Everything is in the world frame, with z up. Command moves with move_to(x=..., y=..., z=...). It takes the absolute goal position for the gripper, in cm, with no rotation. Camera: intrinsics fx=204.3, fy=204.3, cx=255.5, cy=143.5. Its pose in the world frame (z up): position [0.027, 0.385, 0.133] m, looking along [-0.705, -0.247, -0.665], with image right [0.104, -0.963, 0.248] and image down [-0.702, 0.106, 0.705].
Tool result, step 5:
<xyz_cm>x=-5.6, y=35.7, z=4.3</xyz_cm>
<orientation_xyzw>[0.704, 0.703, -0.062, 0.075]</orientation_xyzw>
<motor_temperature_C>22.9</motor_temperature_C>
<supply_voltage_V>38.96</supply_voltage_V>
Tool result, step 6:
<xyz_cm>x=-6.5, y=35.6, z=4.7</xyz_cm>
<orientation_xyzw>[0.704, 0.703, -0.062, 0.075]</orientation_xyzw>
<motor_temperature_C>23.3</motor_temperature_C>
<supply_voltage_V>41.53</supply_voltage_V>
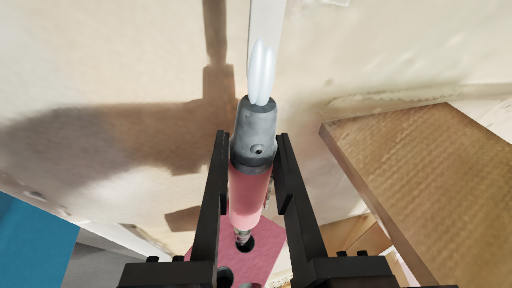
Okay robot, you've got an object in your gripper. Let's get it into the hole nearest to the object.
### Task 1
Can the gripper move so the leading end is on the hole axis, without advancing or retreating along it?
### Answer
move_to(x=-6.5, y=35.2, z=5.0)
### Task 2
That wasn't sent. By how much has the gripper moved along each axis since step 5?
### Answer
x=-0.9, y=-0.1, z=0.4
